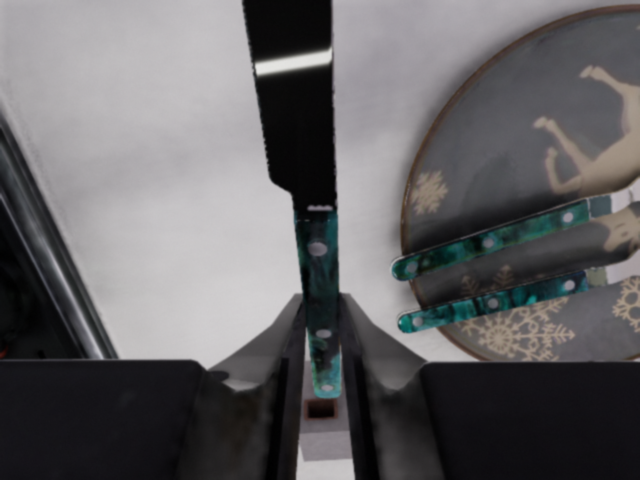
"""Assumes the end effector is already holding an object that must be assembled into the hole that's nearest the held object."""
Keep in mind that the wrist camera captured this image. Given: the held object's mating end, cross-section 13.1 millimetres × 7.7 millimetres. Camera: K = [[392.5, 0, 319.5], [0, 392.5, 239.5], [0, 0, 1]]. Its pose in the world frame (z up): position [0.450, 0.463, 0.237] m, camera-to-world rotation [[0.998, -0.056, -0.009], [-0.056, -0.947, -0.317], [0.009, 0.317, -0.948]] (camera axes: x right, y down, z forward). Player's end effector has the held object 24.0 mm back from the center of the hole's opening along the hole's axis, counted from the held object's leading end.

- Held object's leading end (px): (328, 391)
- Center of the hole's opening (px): (320, 409)
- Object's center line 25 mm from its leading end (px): (326, 367)
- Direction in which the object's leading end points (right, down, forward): [0.04, 0.71, 0.70]
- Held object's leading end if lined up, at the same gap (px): (318, 388)
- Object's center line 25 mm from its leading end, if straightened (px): (326, 367)
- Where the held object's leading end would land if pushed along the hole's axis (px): (329, 411)
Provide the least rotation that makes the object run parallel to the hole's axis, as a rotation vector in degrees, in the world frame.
[0, 0, 0]
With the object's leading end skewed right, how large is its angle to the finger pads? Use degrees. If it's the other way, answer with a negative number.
1
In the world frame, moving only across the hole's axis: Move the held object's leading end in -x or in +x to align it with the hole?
-x
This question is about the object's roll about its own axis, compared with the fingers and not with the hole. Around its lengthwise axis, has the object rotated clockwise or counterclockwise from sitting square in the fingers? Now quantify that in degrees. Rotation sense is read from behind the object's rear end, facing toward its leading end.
1 degree clockwise
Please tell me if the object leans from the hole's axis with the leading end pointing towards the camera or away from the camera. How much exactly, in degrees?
1 degree away
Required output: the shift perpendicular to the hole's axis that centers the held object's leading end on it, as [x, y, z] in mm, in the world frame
[-4.7, 0.7, -1.5]
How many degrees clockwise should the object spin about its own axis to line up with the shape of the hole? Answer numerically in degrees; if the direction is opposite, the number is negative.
-3
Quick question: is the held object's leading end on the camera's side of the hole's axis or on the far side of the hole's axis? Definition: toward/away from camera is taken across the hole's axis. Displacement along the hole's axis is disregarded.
Camera's side
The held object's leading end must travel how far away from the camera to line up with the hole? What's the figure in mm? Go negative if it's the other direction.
1.9
